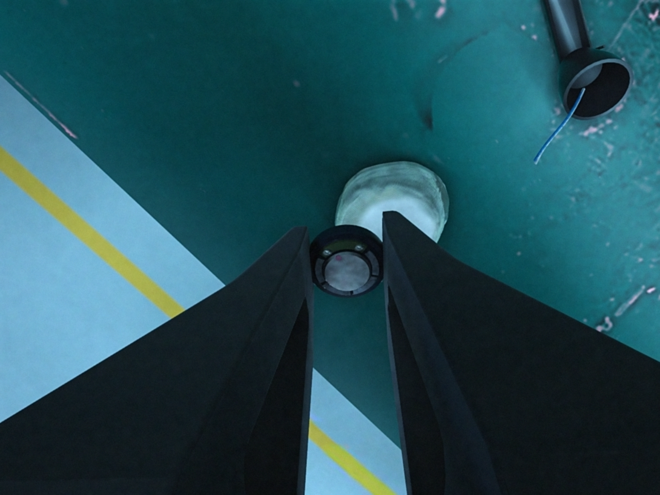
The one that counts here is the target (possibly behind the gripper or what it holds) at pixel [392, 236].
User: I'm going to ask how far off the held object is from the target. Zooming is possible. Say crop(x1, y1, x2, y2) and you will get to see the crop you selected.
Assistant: crop(120, 110, 460, 450)
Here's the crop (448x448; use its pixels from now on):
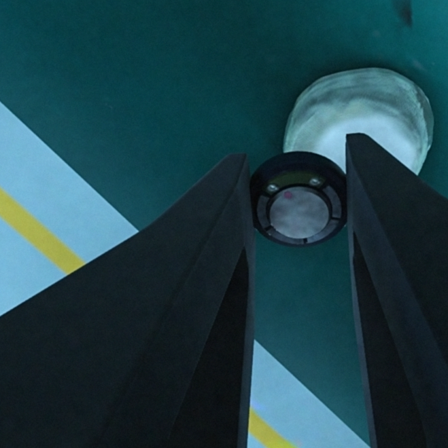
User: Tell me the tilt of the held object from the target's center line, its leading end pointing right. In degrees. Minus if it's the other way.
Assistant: -0.2
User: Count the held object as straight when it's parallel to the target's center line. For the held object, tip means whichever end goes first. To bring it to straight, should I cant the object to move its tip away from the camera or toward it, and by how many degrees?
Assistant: Tip away from the camera, 3.2°
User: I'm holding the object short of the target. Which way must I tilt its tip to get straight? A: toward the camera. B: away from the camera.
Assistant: B
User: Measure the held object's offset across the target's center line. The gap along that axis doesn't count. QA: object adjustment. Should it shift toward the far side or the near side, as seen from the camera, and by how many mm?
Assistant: Far side, 4.0 mm
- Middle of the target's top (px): [358, 166]
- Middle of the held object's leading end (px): [298, 195]
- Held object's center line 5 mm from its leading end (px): [299, 215]
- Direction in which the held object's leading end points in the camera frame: [0.02, -0.55, 0.83]
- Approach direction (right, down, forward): [0.03, -0.51, 0.86]
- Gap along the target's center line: 14.9 mm
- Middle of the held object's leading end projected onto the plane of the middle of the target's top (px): [299, 149]
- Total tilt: 3.2°
